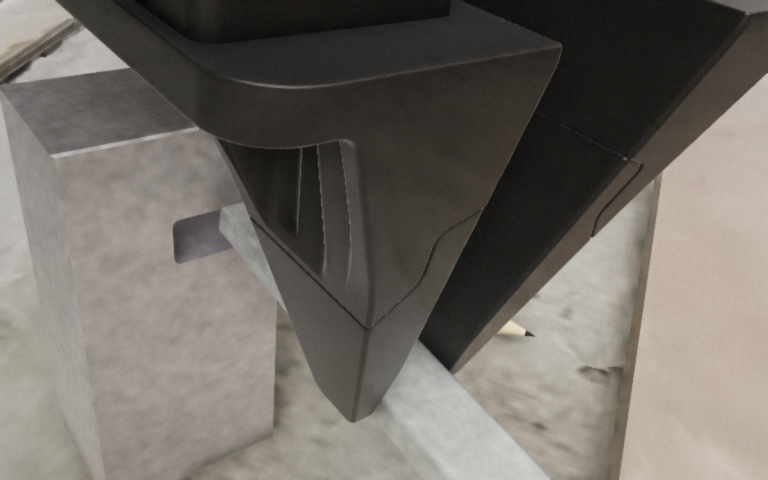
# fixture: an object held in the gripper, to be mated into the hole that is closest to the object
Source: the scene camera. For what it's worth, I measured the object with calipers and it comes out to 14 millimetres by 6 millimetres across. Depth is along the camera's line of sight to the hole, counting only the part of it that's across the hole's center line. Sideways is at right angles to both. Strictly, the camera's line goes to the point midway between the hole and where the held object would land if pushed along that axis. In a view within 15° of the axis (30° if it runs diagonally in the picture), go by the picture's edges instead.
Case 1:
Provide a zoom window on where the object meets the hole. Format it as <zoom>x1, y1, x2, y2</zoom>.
<zoom>140, 70, 370, 300</zoom>
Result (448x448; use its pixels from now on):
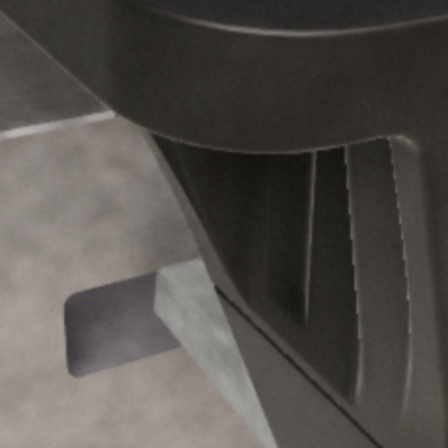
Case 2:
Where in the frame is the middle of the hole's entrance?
x=148, y=316
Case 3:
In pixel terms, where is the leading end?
x=213, y=274
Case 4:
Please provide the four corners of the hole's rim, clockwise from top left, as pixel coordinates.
x=62, y=296, x=226, y=253, x=225, y=334, x=68, y=380
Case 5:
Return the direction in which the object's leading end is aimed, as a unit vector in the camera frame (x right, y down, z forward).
[-0.59, -0.57, 0.57]
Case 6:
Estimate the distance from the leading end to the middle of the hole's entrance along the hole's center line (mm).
4.6
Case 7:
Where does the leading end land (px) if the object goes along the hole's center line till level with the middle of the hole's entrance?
x=192, y=253
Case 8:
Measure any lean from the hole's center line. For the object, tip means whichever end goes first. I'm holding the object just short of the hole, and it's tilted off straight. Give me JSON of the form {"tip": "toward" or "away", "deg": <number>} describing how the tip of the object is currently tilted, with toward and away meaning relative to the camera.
{"tip": "toward", "deg": 5}
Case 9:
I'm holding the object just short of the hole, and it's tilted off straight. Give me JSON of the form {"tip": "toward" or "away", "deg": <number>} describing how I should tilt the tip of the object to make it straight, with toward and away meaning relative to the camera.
{"tip": "away", "deg": 5}
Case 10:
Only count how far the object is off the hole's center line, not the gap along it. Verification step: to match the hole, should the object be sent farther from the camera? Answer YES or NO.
YES
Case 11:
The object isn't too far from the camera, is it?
No, it isn't.
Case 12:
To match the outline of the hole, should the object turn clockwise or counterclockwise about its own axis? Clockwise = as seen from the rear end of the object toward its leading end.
Counterclockwise
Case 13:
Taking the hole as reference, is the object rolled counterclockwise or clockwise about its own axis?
Clockwise
